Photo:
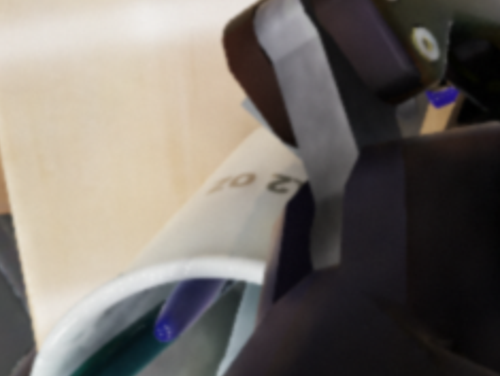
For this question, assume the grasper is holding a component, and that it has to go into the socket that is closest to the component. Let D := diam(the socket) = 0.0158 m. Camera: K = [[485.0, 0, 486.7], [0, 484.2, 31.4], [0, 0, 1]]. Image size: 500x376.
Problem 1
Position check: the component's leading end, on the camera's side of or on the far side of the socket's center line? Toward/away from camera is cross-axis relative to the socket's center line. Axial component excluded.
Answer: camera's side
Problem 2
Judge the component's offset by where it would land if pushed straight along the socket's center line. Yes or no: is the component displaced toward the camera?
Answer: Yes
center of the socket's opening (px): (403, 100)
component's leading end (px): (433, 96)
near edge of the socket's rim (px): (392, 105)
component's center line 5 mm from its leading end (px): (444, 90)
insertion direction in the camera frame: [-0.83, 0.43, 0.36]
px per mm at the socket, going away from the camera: 1.4
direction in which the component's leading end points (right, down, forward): [-0.83, 0.47, 0.29]
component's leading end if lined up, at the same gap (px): (435, 84)
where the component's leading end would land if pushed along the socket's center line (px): (399, 113)
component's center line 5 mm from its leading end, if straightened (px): (444, 91)
